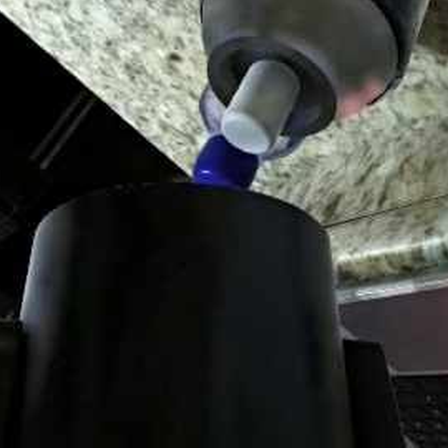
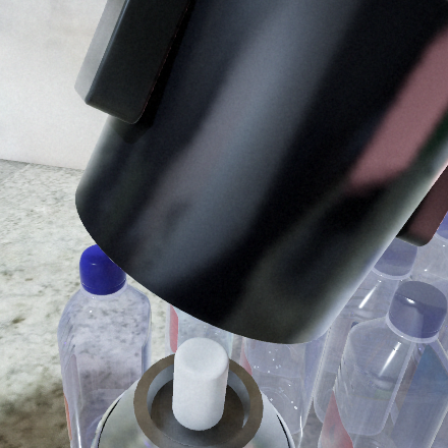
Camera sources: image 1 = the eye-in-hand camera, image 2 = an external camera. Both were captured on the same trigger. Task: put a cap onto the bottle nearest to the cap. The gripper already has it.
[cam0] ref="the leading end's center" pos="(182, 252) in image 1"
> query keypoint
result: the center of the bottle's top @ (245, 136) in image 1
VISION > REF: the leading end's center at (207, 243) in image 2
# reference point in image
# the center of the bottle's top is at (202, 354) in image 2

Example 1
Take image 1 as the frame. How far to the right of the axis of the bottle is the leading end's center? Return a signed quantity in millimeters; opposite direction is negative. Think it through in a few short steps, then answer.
Leading end at (182, 252), bottle at (245, 136)
Gap along the axis ≈ 28.3 mm
Pushed straight on, it lands at (243, 134)
Its miss has a component of 2.4 px to the left
Scale that way ≈ 4.95 px/mm
Offset = 2.4 / 4.95 = 0.5 mm
Final answer: -0.5
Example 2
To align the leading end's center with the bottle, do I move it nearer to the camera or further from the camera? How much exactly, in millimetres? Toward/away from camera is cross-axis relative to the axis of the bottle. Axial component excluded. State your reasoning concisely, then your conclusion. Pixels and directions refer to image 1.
Image 1: leading end at (182, 252), bottle at (245, 136)
Image 2: leading end at (207, 243), bottle at (202, 354)
Let g be the gap along the axis, d the offset away from image 1's camera, and s the offset to the right in image 1
s ≈ -0.5 mm
In image 1 it looks 23.1 mm out along the axis: 0.82 g + 0.57 d = 23.1
In image 2 it looks 19.9 mm out along the axis: 0.7 g - 0.69 d + 0.2 s = 19.9
Solving: g = 28.3 mm, d = -0.2 mm
Final answer: 0.2 mm further
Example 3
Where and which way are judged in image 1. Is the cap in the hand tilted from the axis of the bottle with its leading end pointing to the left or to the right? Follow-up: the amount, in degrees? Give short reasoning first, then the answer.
Leading end at (182, 252)
20 mm back along its center line: (179, 374)
If it were straight, that would be at (127, 359)
The difference has a component of 53.3 px to the right
At about 6.44 px/mm, that's 53.3 / 6.44 = 8.3 mm
Its rear end leans asin(8.3 / 20) = 25° that way, so its leading end points to the left
Final answer: 25 degrees left
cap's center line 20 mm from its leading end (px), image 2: (260, 149)
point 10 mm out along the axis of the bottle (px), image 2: (204, 319)
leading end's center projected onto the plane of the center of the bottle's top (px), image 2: (199, 353)
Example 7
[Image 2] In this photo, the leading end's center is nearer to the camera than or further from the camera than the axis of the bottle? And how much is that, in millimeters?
0.1 mm further
